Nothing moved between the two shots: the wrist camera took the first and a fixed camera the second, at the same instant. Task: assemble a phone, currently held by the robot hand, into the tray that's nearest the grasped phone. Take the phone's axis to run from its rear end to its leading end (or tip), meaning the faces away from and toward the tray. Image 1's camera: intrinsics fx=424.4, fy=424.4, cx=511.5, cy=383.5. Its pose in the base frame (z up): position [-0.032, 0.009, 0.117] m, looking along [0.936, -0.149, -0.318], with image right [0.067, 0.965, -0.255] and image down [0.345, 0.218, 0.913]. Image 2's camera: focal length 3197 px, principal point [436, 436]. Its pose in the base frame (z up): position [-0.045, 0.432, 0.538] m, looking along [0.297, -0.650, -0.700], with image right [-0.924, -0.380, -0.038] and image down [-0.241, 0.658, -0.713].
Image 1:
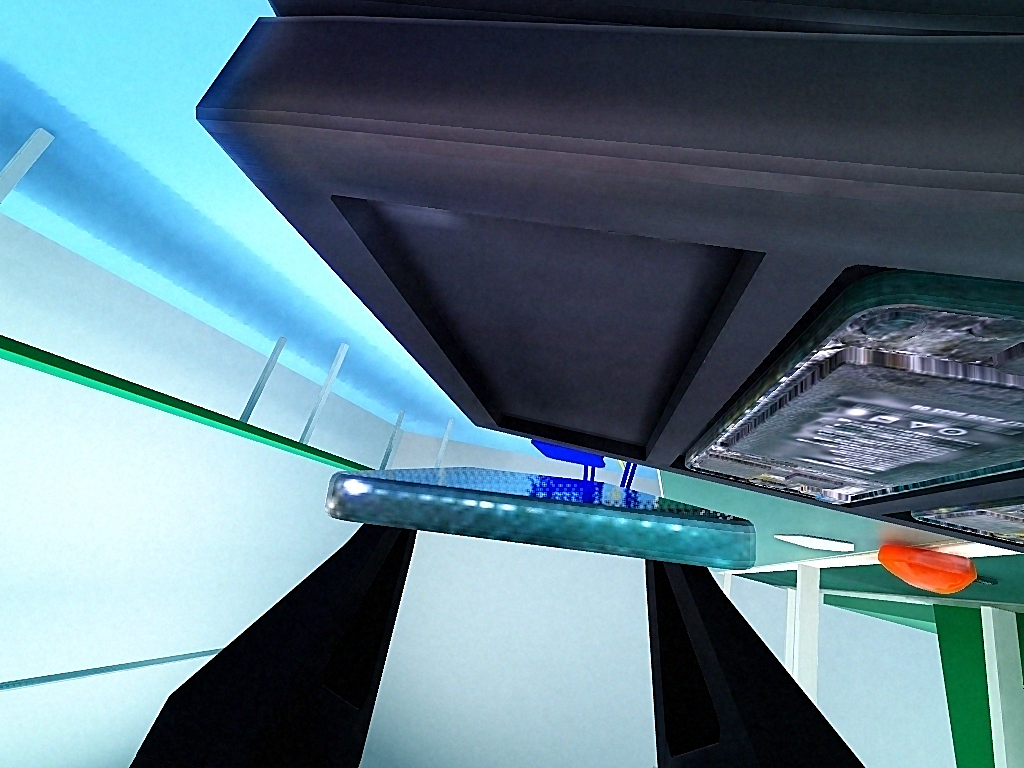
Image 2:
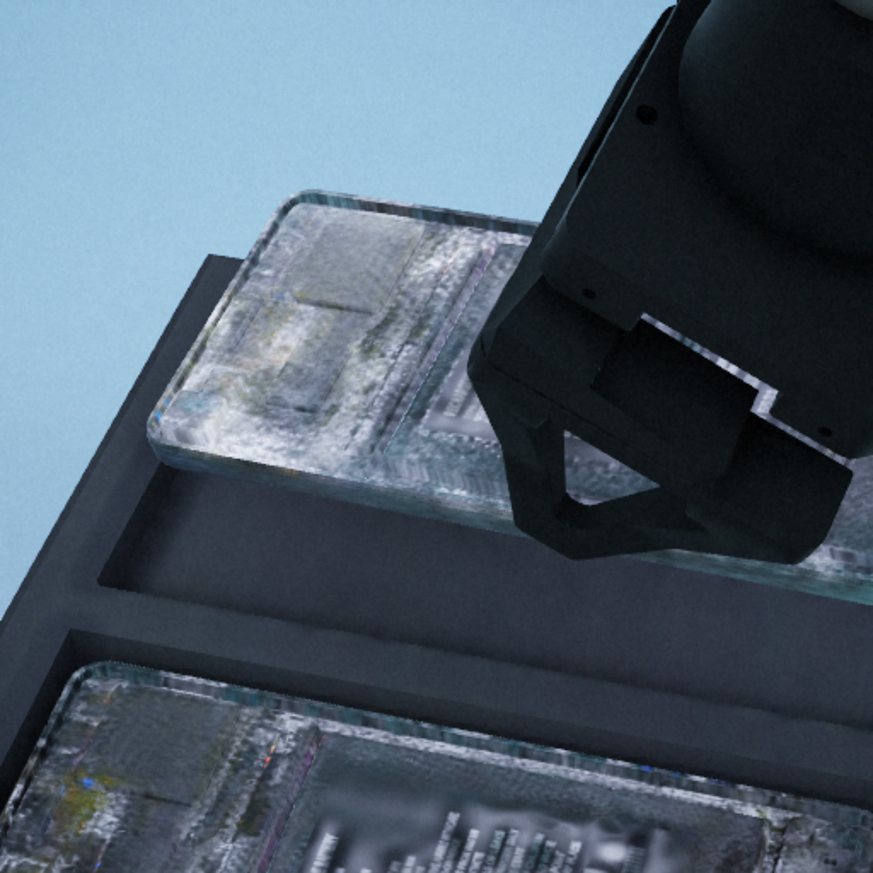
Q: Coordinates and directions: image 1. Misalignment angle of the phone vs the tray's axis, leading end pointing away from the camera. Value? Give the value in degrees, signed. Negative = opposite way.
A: -9
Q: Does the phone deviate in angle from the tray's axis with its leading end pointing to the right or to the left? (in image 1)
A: Left
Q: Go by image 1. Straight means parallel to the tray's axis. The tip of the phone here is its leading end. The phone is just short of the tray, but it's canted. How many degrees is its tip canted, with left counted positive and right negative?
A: +8°
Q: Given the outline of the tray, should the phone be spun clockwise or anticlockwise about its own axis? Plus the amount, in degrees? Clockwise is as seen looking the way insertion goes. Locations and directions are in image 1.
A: Anticlockwise, 9°
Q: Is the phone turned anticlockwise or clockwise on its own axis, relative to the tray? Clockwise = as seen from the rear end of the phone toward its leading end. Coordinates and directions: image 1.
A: Clockwise
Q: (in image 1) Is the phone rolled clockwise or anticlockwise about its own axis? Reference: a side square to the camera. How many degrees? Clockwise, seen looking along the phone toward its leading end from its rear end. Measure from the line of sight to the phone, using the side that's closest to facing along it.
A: 0°
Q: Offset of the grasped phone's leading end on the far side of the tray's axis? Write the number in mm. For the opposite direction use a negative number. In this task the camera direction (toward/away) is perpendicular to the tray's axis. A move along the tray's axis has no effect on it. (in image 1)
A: 0
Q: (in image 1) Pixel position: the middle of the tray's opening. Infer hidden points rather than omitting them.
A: [558, 386]
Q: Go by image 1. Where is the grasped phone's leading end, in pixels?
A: [535, 479]
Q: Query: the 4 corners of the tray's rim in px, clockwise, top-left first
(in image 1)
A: [329, 195], [779, 232], [645, 459], [498, 427]
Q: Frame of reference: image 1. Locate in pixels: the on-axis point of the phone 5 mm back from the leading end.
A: [533, 494]
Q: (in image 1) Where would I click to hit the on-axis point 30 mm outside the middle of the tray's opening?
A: [539, 462]
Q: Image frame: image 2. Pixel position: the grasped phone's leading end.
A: [577, 393]
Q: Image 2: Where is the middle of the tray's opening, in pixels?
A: [576, 519]
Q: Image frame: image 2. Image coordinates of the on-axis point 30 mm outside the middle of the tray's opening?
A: [575, 415]
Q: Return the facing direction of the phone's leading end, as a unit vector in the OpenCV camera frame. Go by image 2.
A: [0.24, 0.65, 0.72]
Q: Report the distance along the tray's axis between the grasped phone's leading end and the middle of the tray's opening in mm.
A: 36 mm
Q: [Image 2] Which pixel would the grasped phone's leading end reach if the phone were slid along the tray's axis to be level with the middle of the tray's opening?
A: [578, 519]
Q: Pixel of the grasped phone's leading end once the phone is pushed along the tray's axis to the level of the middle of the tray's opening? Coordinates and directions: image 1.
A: [557, 385]
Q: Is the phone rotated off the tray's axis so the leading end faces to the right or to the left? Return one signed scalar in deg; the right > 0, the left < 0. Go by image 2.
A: 11
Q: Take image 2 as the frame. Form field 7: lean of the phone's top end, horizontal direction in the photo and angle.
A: Left, 11°
